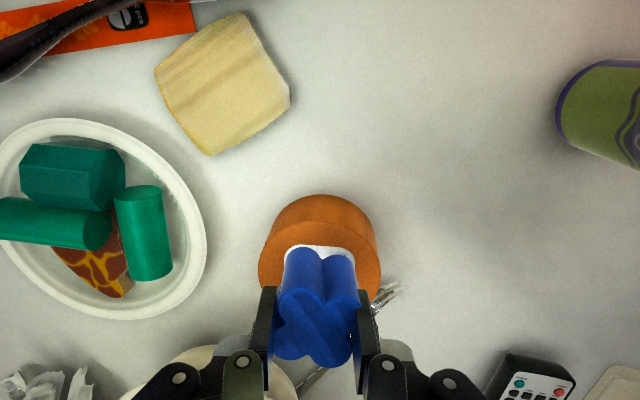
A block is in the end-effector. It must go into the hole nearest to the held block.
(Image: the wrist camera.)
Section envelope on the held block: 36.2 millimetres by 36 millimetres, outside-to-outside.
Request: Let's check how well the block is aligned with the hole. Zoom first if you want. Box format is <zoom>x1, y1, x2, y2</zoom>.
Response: <zoom>200, 130, 440, 370</zoom>
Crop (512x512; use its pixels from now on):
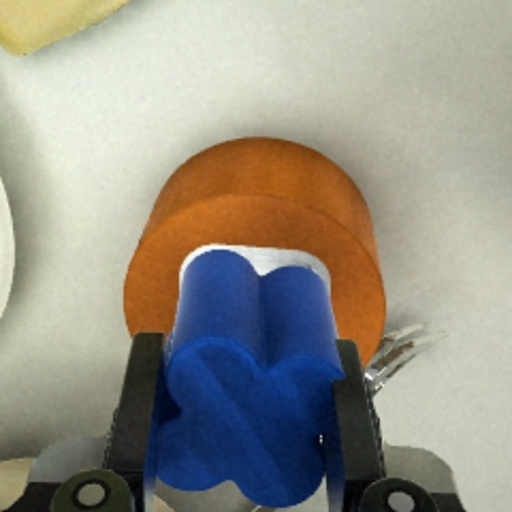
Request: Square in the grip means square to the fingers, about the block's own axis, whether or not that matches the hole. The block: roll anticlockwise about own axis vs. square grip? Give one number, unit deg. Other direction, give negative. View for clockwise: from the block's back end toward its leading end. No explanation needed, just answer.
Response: -12
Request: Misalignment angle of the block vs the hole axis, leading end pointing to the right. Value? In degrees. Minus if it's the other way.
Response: -3
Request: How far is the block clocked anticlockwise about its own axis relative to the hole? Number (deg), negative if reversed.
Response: -11
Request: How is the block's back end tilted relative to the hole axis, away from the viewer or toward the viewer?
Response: Toward
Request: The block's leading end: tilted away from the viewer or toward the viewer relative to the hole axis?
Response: Away
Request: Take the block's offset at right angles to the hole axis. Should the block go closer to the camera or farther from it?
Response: Farther
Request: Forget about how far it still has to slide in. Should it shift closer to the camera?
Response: No
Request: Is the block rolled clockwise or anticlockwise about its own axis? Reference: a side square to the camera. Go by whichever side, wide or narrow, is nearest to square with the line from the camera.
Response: Clockwise
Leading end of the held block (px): (246, 322)
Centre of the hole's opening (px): (253, 312)
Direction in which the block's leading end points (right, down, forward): [-0.01, -0.30, 0.95]
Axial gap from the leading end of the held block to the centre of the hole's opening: 27.3 mm
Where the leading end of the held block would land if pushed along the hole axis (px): (254, 263)
